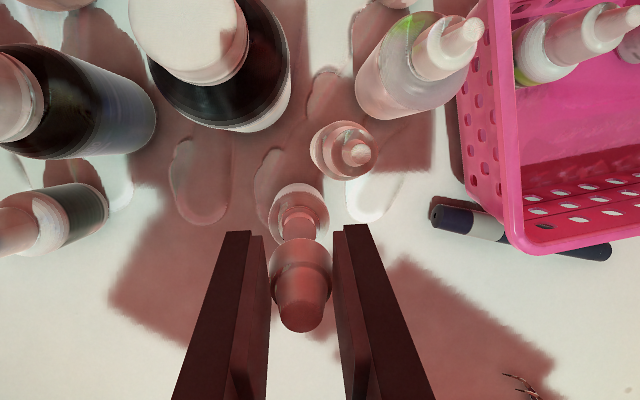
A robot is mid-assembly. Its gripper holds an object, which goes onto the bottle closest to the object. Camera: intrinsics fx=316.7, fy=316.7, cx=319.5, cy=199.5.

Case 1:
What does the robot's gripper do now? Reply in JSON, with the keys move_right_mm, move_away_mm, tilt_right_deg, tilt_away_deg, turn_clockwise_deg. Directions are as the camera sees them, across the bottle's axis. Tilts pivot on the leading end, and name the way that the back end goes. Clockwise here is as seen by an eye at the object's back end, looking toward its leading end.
{"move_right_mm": -0.3, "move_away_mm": -0.3, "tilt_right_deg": 0, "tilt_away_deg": -8, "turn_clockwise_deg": 0}
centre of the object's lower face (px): (300, 266)
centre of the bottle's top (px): (299, 233)
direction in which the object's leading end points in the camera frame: [-0.07, -0.31, 0.95]
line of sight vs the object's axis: 29.8°
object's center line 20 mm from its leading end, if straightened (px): (301, 297)
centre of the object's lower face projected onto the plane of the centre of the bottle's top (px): (300, 234)
